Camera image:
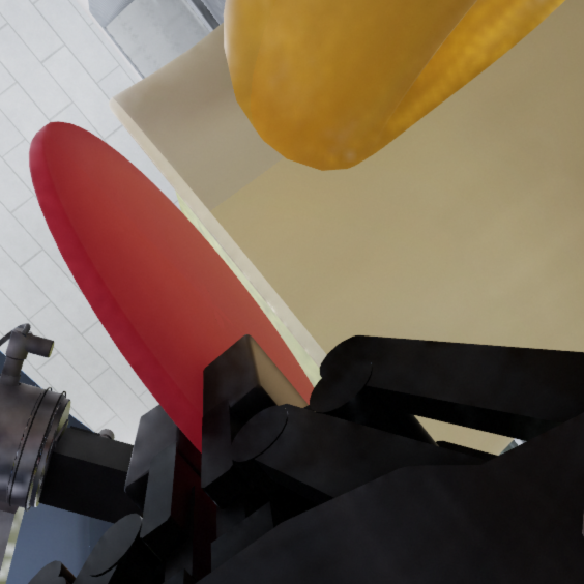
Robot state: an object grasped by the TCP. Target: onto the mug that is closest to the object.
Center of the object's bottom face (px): [213, 306]
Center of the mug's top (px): [261, 296]
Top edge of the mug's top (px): [113, 112]
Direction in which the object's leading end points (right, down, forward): [0.77, -0.63, -0.11]
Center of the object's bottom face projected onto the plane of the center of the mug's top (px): [247, 279]
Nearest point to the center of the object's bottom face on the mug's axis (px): [227, 323]
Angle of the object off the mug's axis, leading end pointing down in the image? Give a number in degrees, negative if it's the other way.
1
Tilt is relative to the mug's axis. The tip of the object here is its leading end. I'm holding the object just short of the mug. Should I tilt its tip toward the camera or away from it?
Away from the camera.
